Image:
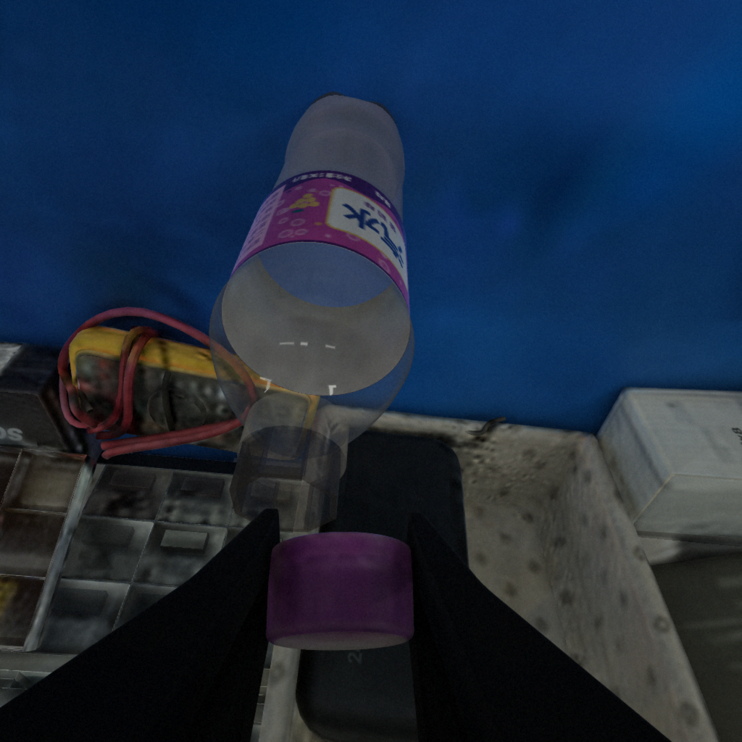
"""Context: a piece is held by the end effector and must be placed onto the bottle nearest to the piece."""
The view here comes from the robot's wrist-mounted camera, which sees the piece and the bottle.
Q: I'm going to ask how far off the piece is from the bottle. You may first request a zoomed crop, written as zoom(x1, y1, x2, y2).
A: zoom(170, 330, 570, 730)
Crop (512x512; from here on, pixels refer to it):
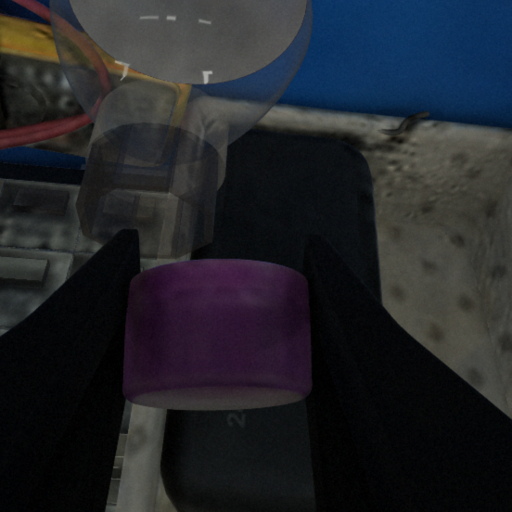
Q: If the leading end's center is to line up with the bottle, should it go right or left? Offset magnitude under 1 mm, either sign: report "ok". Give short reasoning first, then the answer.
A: Leading end at (219, 285), bottle at (146, 224)
Gap along the axis ≈ 8.3 mm
Pushed straight on, it lands at (222, 241)
Its miss has a component of 78.2 px right
Scale that way ≈ 5.7 px/mm
Offset = 78.2 / 5.7 = 13.7 mm
Answer: left
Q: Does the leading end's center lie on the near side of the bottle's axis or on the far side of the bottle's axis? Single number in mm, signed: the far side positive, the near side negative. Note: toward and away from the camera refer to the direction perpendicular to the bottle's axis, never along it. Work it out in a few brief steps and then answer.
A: Leading end at (219, 285), bottle at (146, 224)
Gap along the axis ≈ 8.3 mm
Pushed straight on, it lands at (222, 241)
Its miss has a component of 9.8 px to the far side
Scale that way ≈ 3.03 px/mm
Offset = 9.8 / 3.03 = 3.2 mm
Answer: 3.2
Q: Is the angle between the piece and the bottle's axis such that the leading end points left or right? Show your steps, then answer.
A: Leading end at (219, 285)
10 mm back along its center line: (218, 350)
If it were straight, that would be at (214, 346)
The difference has a component of 5.0 px right
At about 6.29 px/mm, that's 5.0 / 6.29 = 0.8 mm
Its back end leans asin(0.8 / 10) = 5° that way, so its leading end points left
Answer: left
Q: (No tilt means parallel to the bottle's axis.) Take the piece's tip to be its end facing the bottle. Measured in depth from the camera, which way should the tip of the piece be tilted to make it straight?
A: Away from the camera
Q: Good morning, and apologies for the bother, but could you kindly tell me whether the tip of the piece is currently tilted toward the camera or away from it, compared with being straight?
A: Toward
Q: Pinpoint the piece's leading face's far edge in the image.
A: (210, 308)
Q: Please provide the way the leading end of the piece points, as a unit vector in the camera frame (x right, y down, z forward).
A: [-0.02, -0.81, 0.58]
